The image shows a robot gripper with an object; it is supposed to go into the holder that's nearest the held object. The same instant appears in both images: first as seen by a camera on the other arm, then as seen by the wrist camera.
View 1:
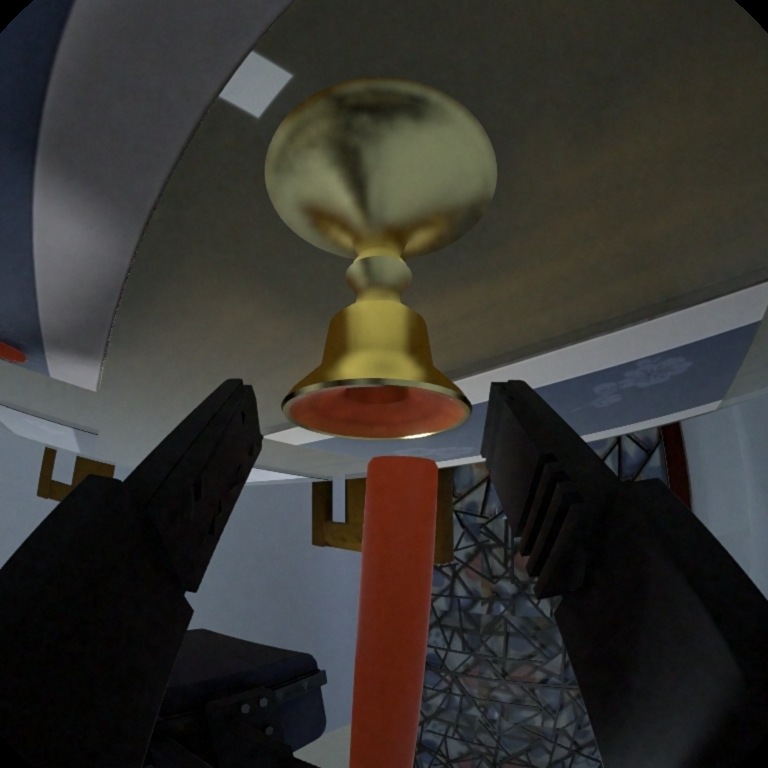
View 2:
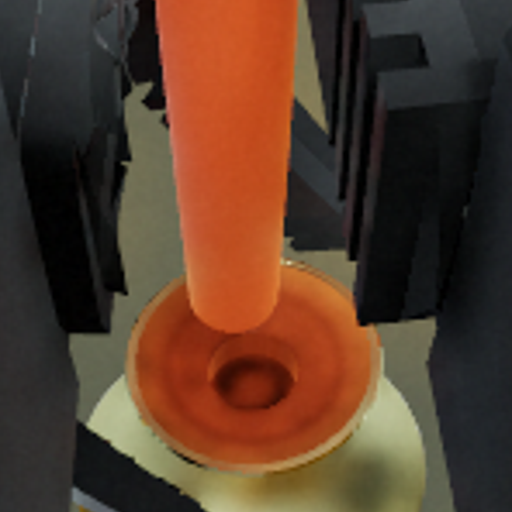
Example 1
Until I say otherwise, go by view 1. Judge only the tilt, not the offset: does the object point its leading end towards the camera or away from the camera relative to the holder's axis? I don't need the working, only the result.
towards

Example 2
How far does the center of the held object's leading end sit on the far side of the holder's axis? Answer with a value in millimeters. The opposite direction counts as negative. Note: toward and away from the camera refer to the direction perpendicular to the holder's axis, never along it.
-5

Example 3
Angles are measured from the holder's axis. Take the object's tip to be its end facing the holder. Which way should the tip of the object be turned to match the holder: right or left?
Left

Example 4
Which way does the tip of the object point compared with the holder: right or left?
Right

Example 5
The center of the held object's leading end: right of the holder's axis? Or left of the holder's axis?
right

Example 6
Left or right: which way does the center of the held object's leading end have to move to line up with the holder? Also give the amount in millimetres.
5 mm left

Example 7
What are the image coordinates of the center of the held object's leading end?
(403, 460)

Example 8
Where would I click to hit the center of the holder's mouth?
(376, 419)

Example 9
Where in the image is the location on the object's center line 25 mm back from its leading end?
(394, 610)

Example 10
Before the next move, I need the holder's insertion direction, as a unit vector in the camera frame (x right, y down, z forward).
[0.01, -0.93, 0.37]

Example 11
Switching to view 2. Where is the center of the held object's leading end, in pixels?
(233, 295)

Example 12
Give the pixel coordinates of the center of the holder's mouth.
(253, 359)

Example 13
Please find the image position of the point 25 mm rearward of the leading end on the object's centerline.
(232, 222)

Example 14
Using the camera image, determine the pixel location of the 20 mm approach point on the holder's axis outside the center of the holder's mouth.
(254, 305)

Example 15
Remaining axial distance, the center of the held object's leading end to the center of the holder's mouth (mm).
9 mm

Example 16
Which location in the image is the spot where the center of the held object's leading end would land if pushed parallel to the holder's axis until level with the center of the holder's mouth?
(234, 319)

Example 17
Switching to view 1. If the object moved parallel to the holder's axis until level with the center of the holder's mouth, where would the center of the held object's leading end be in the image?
(402, 410)

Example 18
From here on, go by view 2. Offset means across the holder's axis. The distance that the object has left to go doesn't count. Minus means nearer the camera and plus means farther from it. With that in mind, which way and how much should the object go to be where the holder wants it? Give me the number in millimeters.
-6 mm

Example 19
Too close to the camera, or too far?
Too far.
